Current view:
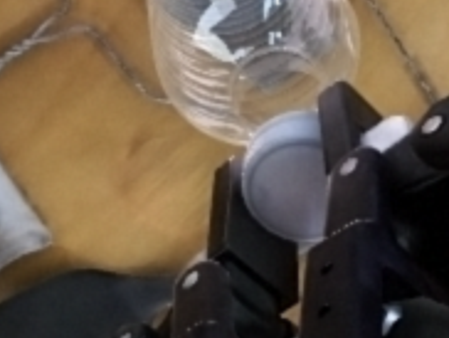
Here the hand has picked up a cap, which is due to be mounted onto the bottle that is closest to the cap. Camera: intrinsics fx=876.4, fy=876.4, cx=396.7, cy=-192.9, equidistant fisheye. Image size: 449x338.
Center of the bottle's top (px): x=279, y=96
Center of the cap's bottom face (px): x=307, y=166
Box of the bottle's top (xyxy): [226, 48, 330, 143]
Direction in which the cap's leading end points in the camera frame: [-0.04, -0.05, 1.00]
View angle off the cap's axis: 27°
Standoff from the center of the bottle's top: 33.9 mm
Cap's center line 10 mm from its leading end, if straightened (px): x=317, y=188
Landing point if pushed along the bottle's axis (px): x=279, y=104
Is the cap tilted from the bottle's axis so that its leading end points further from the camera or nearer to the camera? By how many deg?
9° further
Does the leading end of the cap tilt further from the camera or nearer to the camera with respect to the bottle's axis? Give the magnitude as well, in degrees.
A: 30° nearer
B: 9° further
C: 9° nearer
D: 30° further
B
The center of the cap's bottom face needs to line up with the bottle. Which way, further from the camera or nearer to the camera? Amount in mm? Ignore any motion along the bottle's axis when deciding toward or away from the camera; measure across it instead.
2.0 mm nearer
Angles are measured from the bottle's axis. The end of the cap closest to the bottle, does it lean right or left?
It leans right.
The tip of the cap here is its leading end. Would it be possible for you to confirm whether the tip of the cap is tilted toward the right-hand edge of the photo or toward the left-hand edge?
It is tilted toward the right-hand edge.
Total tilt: 16°
